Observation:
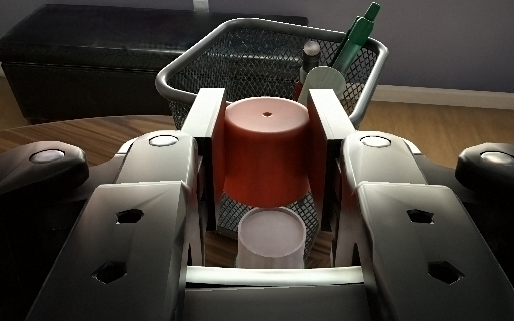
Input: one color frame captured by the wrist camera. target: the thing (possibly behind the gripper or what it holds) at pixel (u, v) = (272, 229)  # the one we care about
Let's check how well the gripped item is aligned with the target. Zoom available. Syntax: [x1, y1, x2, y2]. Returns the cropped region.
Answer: [130, 51, 400, 321]
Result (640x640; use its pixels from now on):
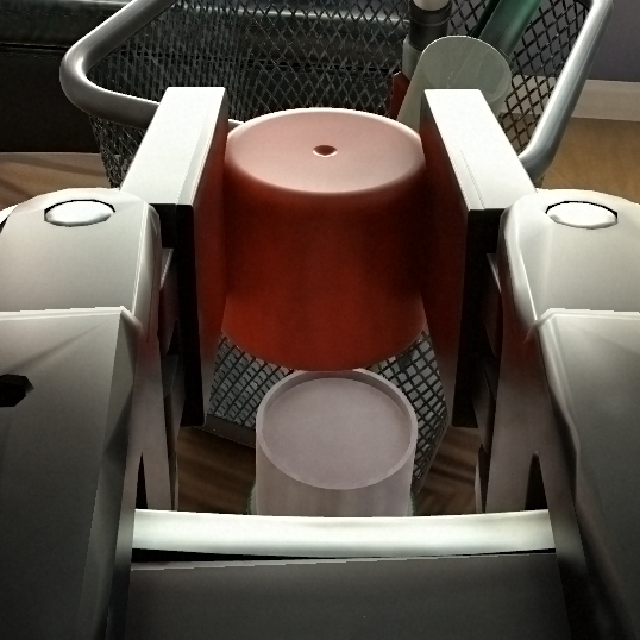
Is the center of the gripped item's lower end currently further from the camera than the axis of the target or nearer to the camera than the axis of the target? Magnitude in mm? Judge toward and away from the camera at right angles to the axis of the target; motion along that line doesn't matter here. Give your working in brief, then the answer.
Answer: Leading end at x=320, y=307, target at x=336, y=423
Gap along the axis ≈ 25.8 mm
Pushed straight on, it lands at x=314, y=442
Its miss has a component of 20.5 px nearer to the camera
Scale that way ≈ 5.46 px/mm
Offset = 20.5 / 5.46 = 3.8 mm
=> 3.8 mm nearer
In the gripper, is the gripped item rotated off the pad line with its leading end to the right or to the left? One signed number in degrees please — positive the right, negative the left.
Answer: -1
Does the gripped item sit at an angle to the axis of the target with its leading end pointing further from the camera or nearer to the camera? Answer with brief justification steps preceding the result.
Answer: If it were straight, the gripped item would be seen about 47° from end-on
It's seen about 55° from end-on
Its top leans 55 - 47 = 8° further from the camera, so its leading end points nearer to the camera
=> Nearer
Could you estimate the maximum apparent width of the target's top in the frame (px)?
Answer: 163
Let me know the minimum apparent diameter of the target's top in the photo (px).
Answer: 125
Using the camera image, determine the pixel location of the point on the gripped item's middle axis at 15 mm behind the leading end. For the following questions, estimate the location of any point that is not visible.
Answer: x=323, y=200
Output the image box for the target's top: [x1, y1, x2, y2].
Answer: [254, 364, 418, 490]
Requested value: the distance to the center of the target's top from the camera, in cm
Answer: 14.5 cm
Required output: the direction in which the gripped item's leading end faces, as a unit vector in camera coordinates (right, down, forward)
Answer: [-0.01, 0.85, 0.53]
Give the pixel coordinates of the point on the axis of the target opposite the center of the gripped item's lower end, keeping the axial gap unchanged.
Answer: x=345, y=288
